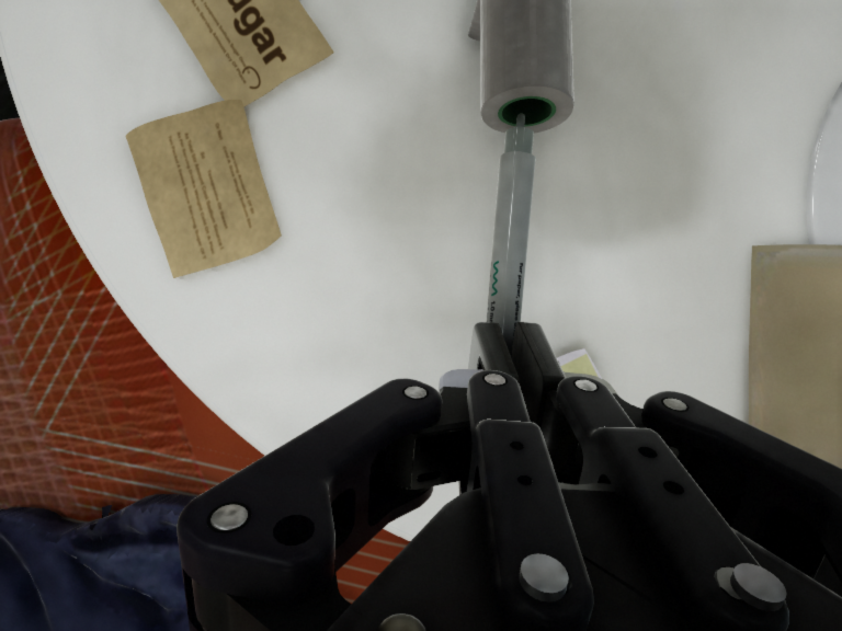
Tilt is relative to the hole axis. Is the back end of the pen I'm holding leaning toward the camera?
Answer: No.
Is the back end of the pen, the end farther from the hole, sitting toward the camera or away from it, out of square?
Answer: Away from it
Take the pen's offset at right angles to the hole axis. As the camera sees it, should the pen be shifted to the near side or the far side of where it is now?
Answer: the far side
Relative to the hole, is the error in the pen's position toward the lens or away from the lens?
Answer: Toward the lens
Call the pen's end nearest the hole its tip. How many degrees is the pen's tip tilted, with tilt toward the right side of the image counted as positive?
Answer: 6°
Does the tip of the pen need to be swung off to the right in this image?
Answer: No.
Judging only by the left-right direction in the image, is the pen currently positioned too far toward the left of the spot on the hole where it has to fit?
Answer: Yes
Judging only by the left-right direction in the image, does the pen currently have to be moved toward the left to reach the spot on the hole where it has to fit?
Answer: No
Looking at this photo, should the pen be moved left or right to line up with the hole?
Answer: It should be moved right.
